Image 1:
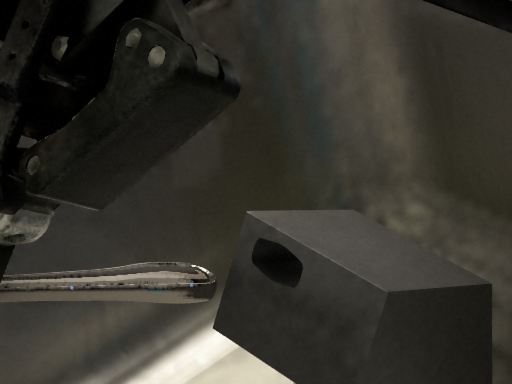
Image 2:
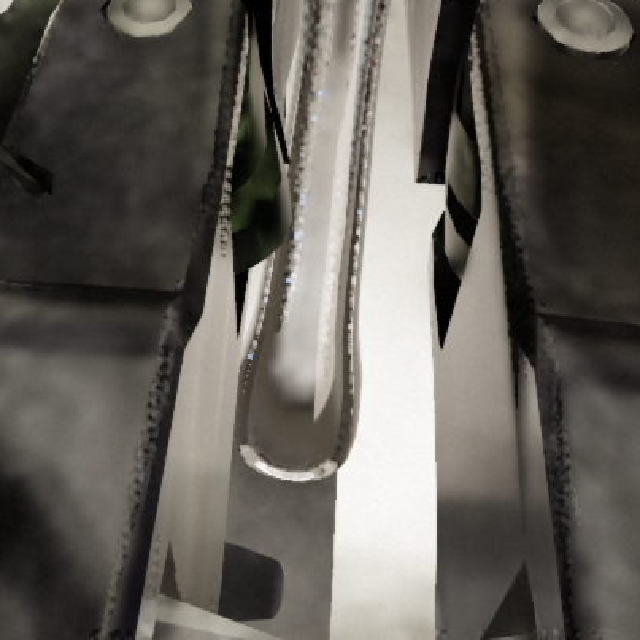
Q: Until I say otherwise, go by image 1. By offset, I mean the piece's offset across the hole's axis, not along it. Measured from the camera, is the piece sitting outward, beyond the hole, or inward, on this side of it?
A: Outward

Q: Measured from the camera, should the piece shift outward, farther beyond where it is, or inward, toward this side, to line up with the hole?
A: Inward

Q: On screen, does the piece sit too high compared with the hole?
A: No
